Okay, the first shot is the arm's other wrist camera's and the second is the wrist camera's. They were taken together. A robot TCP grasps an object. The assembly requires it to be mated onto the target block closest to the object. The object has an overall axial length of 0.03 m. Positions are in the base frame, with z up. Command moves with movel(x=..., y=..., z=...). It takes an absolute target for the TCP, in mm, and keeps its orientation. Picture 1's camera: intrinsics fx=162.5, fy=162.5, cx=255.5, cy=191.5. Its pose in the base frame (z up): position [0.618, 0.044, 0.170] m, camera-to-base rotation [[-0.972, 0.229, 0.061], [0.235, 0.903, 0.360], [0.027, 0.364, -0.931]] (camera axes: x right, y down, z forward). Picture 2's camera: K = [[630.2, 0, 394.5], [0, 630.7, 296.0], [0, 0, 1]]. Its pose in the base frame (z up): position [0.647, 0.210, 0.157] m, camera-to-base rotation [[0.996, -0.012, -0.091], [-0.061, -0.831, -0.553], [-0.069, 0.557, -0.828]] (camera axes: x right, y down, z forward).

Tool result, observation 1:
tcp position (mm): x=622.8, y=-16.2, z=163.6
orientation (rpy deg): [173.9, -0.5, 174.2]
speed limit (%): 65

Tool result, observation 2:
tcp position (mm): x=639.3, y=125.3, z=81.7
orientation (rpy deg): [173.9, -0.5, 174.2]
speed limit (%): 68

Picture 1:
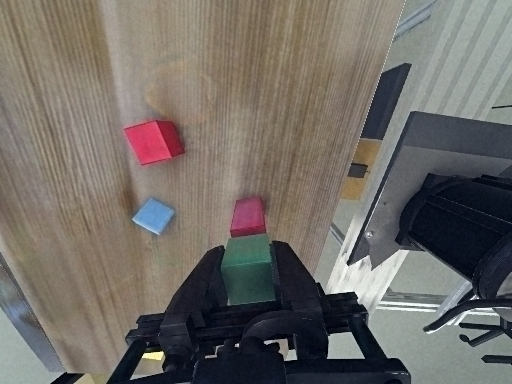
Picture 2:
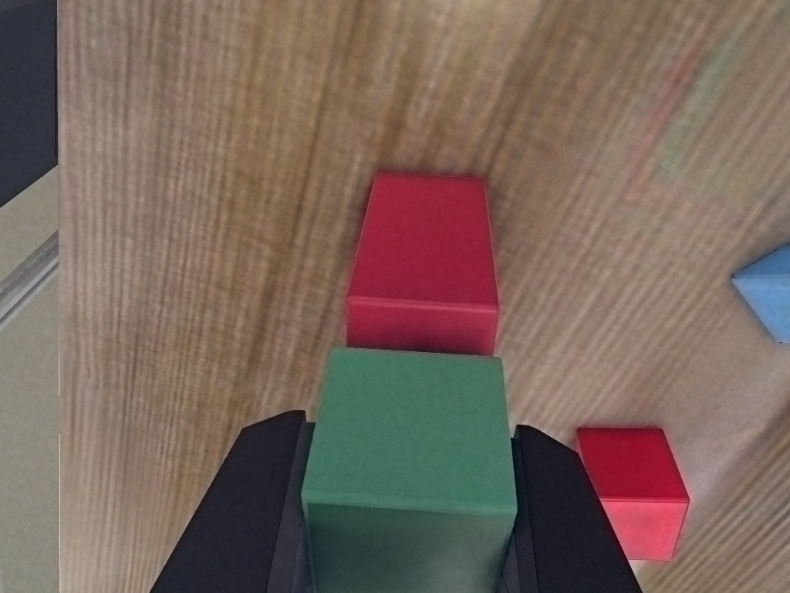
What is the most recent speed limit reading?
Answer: 68%

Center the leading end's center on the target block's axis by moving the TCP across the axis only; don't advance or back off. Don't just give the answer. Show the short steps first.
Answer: Now at x=639.3, y=125.3, z=81.7
Move by x=0.6, y=0.8, z=0.0
x: 639.3 + 0.6 = 639.9
y: 125.3 + 0.8 = 126.1
z: 81.7 + 0.0 = 81.7
So: movel(x=639.9, y=126.1, z=81.7)
